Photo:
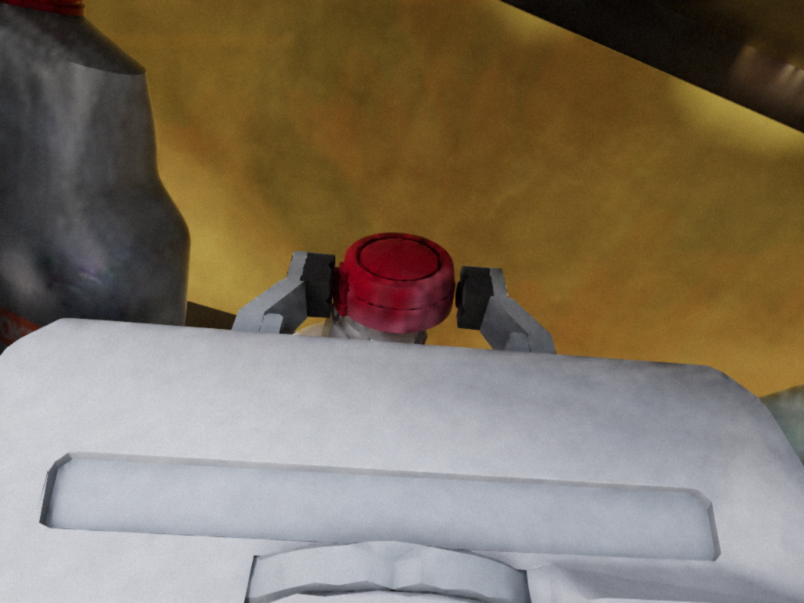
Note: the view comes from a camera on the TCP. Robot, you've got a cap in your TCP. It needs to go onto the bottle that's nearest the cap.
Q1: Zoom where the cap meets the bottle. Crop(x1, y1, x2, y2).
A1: crop(280, 230, 460, 410)
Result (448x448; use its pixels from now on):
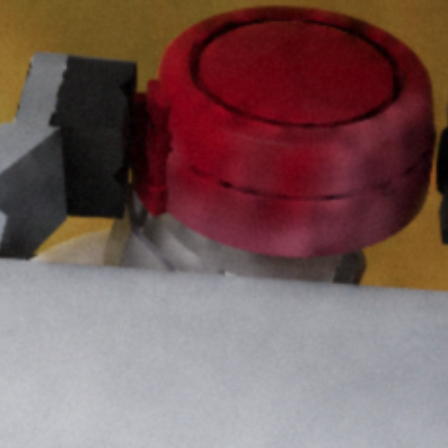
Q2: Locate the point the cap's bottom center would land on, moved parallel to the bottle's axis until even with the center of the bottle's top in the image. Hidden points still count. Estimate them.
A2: (261, 216)
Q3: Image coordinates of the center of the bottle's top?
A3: (251, 219)
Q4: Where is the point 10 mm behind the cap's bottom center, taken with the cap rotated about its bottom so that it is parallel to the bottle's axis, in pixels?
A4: (302, 116)
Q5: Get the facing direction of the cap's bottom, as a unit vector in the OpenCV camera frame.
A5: [-0.08, 0.81, 0.58]
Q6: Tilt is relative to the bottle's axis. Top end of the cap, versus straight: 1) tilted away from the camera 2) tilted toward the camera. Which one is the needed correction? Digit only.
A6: 1
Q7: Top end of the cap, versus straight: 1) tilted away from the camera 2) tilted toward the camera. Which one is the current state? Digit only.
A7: 2
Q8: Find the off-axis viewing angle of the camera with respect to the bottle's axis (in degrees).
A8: 58
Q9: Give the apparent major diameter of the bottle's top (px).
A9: 199
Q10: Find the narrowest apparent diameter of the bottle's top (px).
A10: 106
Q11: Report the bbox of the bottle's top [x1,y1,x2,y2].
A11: [155, 161, 343, 283]
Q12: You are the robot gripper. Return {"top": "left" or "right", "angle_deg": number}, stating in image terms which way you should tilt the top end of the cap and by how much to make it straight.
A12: {"top": "right", "angle_deg": 14}
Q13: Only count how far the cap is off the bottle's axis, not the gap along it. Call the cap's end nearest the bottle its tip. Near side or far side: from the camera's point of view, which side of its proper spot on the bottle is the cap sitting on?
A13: Far side
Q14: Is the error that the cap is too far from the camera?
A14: Yes
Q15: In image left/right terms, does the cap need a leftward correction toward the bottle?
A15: Yes
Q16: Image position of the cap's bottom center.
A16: (280, 169)
